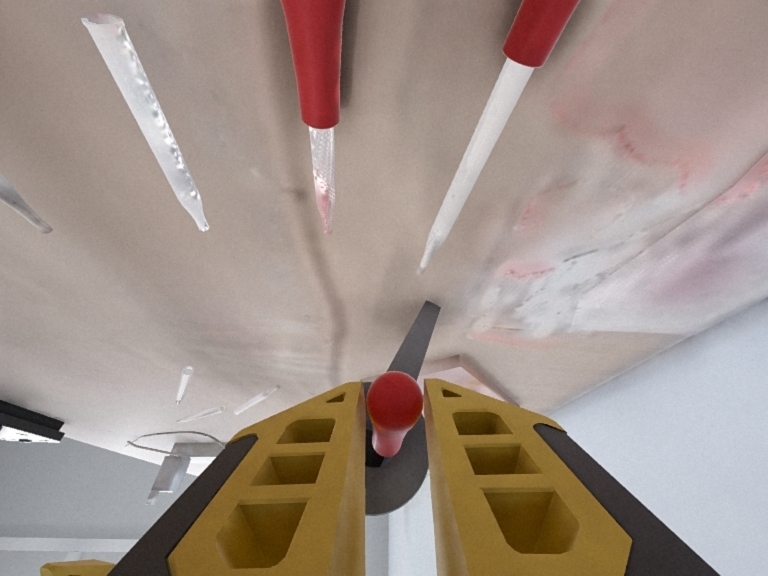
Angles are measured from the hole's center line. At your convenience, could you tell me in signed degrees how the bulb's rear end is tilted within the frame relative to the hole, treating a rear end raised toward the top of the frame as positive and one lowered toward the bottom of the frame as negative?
+7°

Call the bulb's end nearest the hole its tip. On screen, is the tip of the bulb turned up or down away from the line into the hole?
down

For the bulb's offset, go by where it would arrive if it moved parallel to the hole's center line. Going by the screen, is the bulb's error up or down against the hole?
The error is down on the screen.

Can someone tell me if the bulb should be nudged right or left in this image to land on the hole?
It should be nudged left.

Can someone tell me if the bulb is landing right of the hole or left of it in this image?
It's landing right of it.

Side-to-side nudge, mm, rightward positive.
-3.8 mm

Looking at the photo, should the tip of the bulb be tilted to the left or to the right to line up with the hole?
To the left.

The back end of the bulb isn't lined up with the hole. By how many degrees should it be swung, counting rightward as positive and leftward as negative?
+7°

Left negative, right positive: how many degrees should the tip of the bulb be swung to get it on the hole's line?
-7°
